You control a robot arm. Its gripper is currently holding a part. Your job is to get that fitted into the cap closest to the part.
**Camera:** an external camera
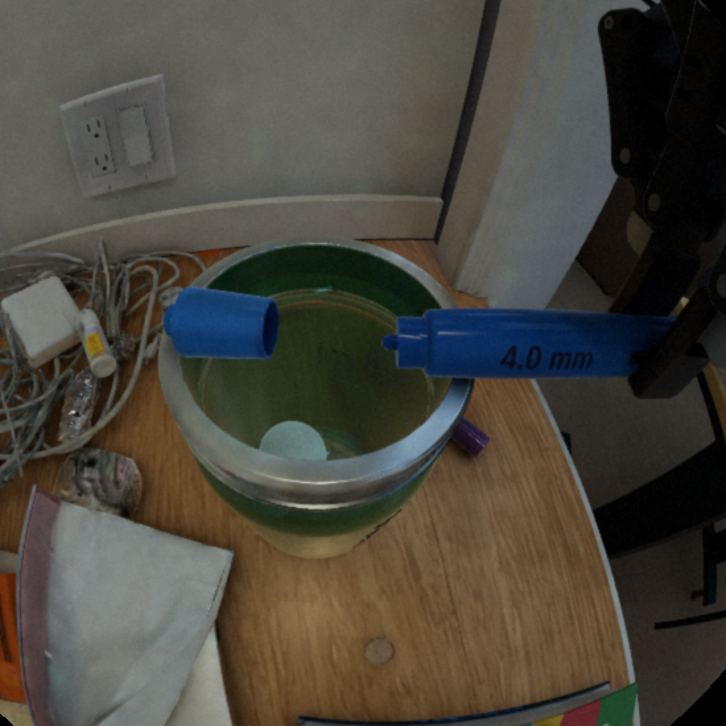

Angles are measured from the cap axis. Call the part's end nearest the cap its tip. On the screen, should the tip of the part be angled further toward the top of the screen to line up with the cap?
Yes

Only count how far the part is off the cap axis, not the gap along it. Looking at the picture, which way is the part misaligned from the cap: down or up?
Down

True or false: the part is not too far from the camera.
False

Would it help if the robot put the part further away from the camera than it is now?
No

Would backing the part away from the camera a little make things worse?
Yes
